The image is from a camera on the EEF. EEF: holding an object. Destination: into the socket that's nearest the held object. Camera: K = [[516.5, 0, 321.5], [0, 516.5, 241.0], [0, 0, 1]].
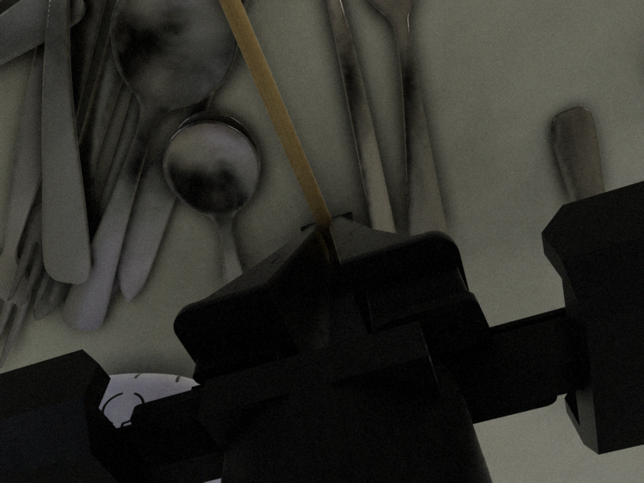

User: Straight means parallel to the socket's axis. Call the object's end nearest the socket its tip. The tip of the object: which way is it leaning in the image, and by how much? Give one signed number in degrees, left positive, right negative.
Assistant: -2°

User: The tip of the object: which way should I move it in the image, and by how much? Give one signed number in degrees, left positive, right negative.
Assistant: 2°

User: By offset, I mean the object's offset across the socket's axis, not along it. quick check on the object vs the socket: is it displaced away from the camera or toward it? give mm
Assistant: away from the camera, 2 mm

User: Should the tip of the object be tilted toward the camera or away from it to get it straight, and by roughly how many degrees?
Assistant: Toward the camera, 6°
